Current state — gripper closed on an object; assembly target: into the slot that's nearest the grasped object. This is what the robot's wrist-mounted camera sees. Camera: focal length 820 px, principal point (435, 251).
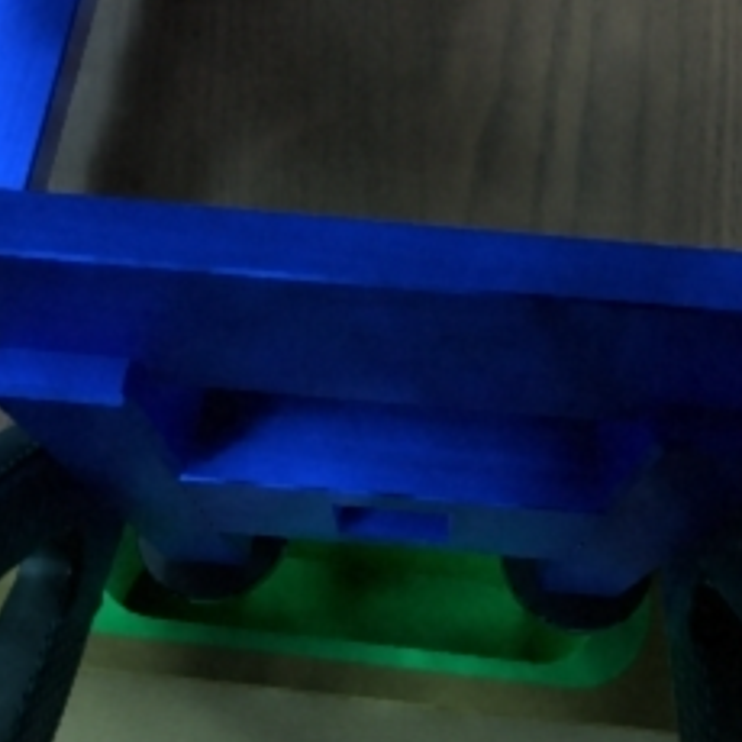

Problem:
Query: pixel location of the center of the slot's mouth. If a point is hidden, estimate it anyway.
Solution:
(358, 553)
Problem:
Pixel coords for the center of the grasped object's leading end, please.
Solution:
(396, 538)
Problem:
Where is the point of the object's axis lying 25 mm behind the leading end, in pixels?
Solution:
(397, 491)
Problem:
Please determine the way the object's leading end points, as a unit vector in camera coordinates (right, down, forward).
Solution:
[-0.05, 0.53, 0.85]
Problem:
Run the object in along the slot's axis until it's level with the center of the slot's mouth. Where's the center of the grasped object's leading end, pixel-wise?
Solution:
(389, 556)
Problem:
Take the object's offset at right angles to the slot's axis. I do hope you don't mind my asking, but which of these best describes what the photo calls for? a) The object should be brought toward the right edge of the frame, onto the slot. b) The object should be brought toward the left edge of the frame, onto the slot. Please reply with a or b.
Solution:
b
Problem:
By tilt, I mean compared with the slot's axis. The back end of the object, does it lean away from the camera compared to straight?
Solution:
No
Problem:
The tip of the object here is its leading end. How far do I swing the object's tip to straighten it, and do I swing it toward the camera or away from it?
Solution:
12°, toward the camera
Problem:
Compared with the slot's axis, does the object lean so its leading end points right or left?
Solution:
right
